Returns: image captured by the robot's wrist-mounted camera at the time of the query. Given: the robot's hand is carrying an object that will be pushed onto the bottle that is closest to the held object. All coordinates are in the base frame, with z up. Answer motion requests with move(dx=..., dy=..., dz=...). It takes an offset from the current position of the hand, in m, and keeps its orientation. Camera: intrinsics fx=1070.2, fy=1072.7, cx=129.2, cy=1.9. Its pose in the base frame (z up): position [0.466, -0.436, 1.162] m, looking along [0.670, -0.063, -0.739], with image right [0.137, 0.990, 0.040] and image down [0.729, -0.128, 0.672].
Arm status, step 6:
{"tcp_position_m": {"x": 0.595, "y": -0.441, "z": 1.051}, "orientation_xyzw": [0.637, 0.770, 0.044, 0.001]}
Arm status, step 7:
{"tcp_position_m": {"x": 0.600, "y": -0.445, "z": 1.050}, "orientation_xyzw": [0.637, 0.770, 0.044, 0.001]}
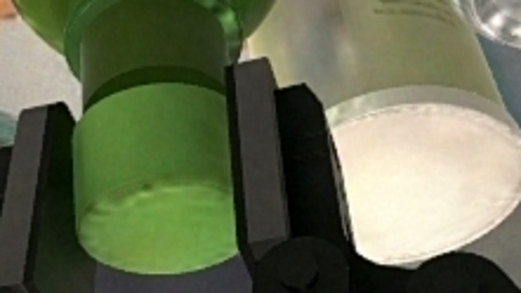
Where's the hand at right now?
{"x": 0.600, "y": -0.445, "z": 1.050}
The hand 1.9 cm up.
move(dx=0.000, dy=0.000, dz=0.019)
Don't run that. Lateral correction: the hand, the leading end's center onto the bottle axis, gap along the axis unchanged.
move(dx=0.000, dy=0.000, dz=0.000)
